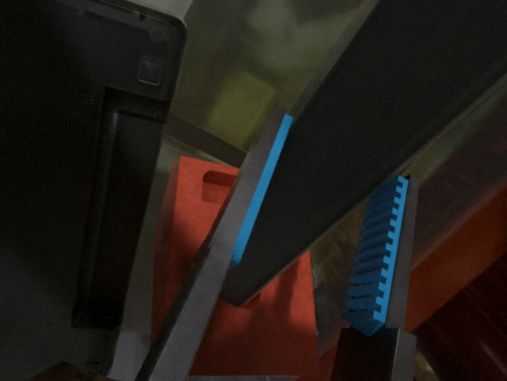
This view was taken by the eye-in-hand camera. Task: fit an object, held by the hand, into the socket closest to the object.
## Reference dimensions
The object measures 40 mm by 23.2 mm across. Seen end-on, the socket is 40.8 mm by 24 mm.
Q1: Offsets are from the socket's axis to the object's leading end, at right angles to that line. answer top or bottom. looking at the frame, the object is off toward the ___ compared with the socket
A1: top
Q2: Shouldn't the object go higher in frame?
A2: No
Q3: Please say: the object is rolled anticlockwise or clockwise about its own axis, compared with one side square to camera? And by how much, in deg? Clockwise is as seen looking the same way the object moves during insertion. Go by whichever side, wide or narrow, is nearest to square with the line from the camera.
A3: anticlockwise, 21°
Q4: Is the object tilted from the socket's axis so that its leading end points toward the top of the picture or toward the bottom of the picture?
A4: down
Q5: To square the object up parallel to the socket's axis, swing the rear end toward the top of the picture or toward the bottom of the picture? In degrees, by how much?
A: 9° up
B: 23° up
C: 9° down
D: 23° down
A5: C
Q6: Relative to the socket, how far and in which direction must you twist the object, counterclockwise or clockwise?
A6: Twist it 19° counterclockwise.
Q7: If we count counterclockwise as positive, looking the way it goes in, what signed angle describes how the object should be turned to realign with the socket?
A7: 19°
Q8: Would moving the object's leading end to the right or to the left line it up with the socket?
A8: right
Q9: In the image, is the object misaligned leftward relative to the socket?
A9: Yes
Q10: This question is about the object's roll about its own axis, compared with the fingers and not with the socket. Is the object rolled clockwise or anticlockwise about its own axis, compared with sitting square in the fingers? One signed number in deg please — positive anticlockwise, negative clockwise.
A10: 0
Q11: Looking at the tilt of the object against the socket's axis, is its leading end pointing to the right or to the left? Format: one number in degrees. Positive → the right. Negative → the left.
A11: -1
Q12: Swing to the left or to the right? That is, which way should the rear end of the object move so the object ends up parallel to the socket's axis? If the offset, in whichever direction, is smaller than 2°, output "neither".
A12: neither
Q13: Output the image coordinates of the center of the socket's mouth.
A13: [229, 286]
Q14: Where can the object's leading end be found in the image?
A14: [221, 279]
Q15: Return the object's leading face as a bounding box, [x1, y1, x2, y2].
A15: [183, 252, 253, 306]
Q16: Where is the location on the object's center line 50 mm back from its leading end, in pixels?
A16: [258, 238]
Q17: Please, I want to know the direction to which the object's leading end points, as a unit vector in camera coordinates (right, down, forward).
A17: [-0.41, 0.57, 0.71]
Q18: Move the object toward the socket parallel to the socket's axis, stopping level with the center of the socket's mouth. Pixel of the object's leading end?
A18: [217, 282]
